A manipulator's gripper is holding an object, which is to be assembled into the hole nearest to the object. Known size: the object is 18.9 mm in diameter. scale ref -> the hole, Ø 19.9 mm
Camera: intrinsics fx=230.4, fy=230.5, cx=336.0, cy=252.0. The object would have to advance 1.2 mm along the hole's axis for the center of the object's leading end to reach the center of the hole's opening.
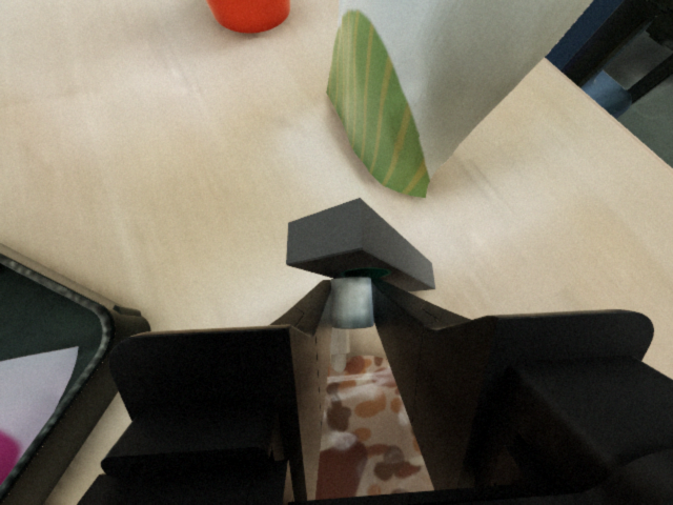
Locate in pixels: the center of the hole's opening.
(365, 273)

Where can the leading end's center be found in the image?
(350, 278)

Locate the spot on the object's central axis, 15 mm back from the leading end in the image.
(352, 311)

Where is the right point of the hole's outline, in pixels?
(388, 273)

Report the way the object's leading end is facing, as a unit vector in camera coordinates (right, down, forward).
[-0.03, -0.98, 0.21]

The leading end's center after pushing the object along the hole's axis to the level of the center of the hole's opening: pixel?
(350, 276)

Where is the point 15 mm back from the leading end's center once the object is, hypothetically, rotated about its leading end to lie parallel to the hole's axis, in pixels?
(351, 311)

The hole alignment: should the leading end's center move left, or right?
right

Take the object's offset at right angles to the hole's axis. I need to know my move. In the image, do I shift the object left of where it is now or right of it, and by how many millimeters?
Right of it, 7 mm

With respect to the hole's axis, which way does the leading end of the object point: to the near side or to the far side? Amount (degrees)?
6 deg to the near side

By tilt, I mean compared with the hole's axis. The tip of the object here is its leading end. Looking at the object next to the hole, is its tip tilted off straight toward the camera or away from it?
Its tip is tilted off toward the camera.

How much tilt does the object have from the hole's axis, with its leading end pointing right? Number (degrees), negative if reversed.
-1

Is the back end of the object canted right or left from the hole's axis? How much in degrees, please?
1 deg right

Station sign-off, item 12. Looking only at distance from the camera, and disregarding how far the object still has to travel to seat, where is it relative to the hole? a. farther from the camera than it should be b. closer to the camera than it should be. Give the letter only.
a

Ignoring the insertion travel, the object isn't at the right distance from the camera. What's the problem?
It's too far from the camera.
